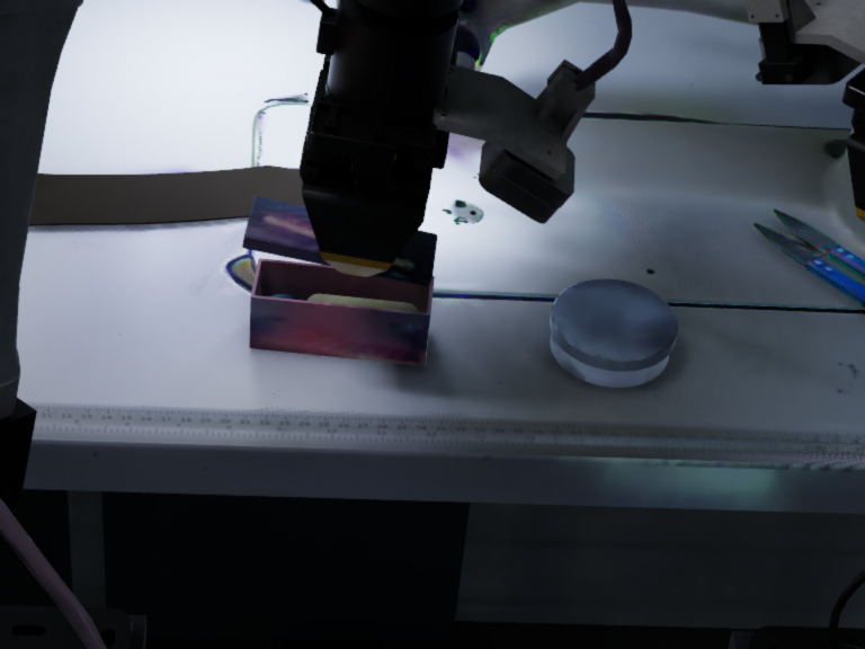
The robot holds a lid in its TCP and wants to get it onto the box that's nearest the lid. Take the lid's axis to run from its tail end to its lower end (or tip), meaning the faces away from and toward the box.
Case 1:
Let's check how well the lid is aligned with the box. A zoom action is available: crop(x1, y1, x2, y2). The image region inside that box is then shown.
crop(180, 90, 510, 420)
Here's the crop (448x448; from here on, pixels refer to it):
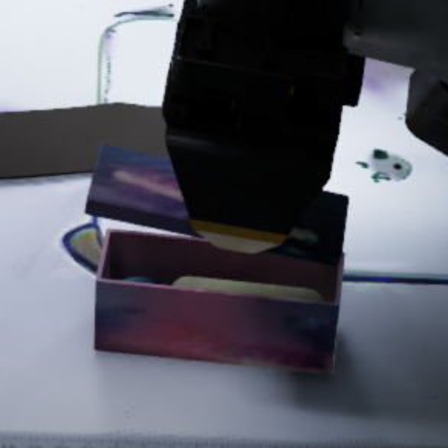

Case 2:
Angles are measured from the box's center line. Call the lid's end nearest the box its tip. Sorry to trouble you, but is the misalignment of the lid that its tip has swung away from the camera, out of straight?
No

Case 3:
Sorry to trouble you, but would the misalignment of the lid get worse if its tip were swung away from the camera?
No
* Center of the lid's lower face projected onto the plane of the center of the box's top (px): (213, 267)
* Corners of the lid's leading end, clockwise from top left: (98, 158), (345, 210), (338, 266), (83, 213)
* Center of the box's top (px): (221, 266)

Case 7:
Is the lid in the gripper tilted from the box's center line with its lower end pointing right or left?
Left
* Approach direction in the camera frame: [-0.08, 0.76, 0.64]
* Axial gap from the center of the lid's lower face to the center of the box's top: 26.9 mm
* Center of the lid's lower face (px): (217, 212)

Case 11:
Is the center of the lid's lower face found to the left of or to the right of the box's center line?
Left

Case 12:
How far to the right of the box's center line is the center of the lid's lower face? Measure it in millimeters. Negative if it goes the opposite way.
-2.8
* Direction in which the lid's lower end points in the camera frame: [-0.20, 0.77, 0.61]
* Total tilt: 7°
